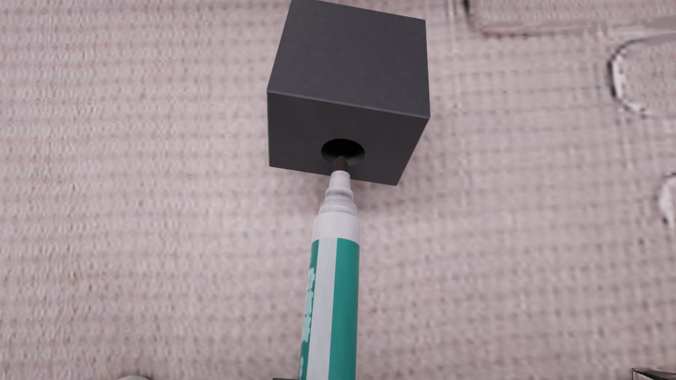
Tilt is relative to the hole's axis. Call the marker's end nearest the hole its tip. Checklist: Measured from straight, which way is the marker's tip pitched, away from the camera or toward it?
The tip is pitched 2.3° toward the camera.
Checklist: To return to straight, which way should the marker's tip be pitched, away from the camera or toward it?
The tip should be pitched 2.3° away from the camera.
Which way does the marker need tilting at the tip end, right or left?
Right
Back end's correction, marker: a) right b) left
b
